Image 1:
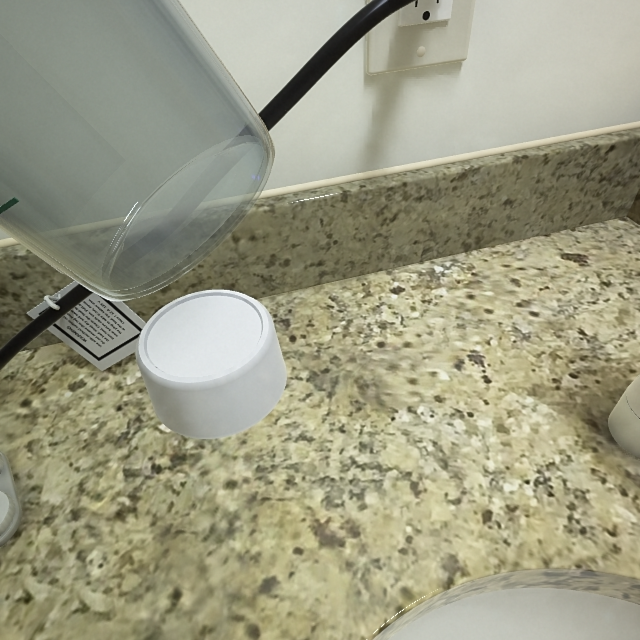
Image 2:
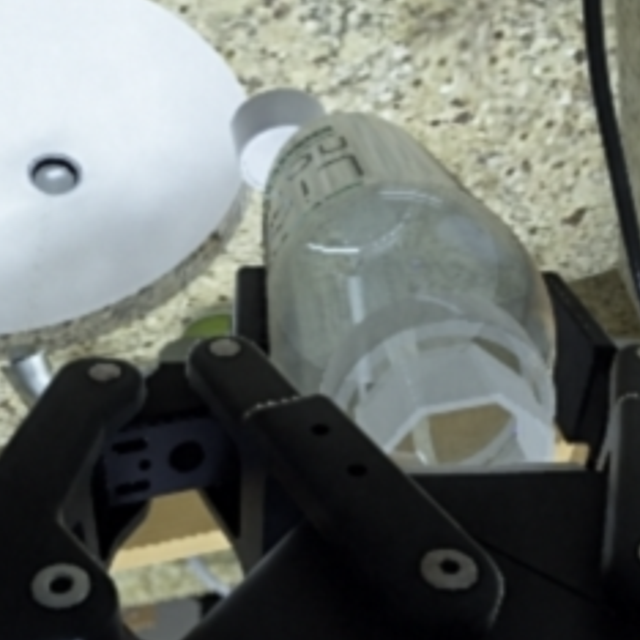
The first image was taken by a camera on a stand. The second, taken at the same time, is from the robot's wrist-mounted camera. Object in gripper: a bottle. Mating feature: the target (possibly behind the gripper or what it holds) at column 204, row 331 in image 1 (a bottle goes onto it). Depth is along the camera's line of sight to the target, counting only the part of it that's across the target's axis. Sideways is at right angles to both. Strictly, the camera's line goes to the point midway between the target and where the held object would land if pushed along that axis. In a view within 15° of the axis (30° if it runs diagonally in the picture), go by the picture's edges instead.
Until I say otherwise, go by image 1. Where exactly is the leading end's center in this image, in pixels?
(186, 214)
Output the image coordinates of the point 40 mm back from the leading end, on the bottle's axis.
(38, 62)
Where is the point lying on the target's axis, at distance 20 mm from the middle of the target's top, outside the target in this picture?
(183, 266)
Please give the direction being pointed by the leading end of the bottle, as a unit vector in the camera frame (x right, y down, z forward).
[0.52, 0.58, 0.63]
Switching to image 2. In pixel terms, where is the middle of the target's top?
(285, 161)
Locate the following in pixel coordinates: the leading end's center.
(348, 191)
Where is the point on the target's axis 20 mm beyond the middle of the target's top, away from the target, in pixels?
(293, 200)
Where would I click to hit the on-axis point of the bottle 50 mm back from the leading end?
(369, 240)
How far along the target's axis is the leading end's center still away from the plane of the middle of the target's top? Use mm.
21.5 mm
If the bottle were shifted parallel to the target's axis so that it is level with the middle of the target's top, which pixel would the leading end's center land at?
(337, 149)
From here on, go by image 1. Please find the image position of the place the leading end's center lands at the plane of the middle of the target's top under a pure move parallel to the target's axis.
(205, 283)
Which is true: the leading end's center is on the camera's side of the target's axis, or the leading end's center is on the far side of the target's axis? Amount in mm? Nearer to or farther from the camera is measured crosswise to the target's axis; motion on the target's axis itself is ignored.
far side, 18.2 mm
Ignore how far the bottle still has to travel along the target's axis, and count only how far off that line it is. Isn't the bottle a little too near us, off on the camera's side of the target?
No
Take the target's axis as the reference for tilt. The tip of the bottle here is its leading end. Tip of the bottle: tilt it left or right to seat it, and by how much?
Left by 28°
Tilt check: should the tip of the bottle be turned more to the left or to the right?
left
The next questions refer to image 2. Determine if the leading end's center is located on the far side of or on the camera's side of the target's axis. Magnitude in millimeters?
camera's side, 0.2 mm
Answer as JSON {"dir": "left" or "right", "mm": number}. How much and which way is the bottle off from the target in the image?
{"dir": "right", "mm": 18.6}
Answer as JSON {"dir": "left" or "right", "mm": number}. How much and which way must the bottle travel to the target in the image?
{"dir": "left", "mm": 18.6}
